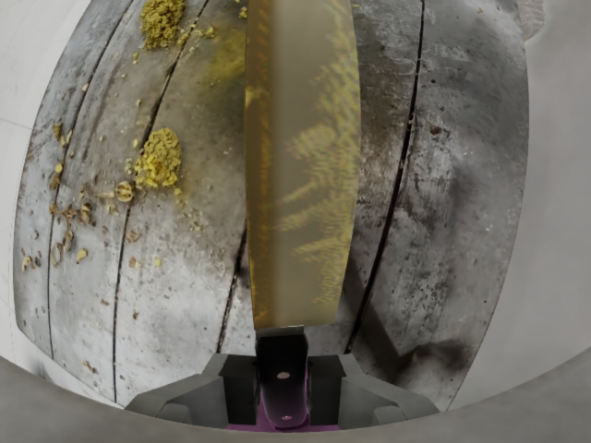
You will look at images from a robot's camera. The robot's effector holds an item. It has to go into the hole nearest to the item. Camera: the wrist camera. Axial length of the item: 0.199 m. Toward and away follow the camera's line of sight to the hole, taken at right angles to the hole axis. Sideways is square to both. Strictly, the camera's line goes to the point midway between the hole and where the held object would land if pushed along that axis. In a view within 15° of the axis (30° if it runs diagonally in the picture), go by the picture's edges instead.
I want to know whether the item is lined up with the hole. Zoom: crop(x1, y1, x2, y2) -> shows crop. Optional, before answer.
crop(200, 323, 320, 443)
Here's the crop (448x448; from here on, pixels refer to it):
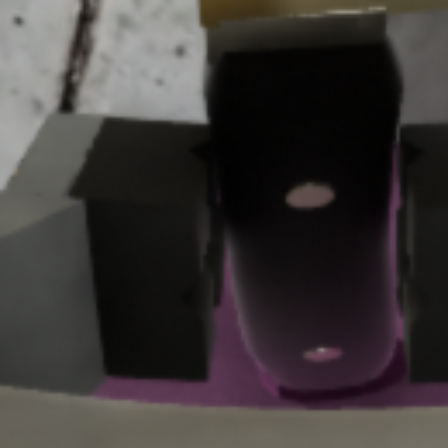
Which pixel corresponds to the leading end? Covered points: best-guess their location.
(322, 359)
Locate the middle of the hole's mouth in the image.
(333, 353)
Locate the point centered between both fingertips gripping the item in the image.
(310, 184)
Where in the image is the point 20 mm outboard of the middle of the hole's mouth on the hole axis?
(310, 314)
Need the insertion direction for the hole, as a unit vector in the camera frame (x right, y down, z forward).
[0.12, 0.82, 0.56]
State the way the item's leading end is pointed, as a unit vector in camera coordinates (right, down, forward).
[-0.01, 0.87, 0.49]
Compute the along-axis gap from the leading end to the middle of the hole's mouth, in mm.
5.4
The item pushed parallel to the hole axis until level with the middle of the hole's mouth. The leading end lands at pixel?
(328, 368)
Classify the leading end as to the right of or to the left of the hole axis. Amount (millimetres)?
1.7 mm left
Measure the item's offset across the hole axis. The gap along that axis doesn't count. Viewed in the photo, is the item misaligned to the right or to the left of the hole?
Left
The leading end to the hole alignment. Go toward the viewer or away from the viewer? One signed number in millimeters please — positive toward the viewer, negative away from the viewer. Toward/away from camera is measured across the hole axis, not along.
-1.6
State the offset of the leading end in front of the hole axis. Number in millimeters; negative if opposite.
1.6
